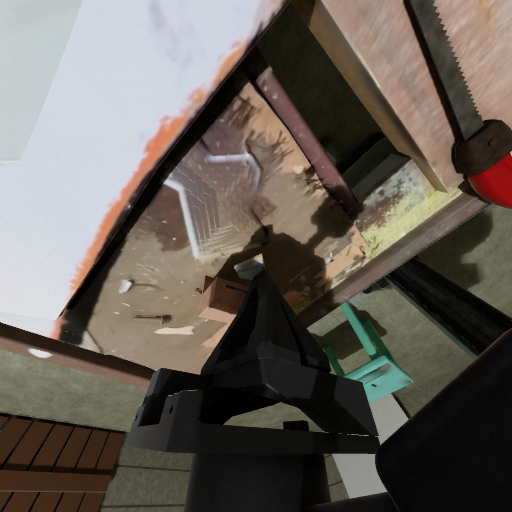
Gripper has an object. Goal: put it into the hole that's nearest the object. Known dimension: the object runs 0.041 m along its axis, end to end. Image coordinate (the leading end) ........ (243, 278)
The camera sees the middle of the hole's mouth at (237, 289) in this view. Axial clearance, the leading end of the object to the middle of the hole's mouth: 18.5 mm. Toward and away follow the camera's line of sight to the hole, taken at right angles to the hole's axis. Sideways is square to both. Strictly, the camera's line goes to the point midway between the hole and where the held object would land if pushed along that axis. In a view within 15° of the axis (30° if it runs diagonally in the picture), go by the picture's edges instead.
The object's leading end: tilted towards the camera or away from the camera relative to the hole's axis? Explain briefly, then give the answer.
If it were straight, the object would be seen about 40° from end-on
It's seen about 30° from end-on
Its rear end leans 40 - 30 = 10° towards the camera, so its leading end points away from the camera
So: Away
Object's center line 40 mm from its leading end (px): (260, 255)
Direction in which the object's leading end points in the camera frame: [-0.35, 0.50, 0.79]
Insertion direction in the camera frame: [-0.51, 0.53, 0.67]
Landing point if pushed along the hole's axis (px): (234, 287)
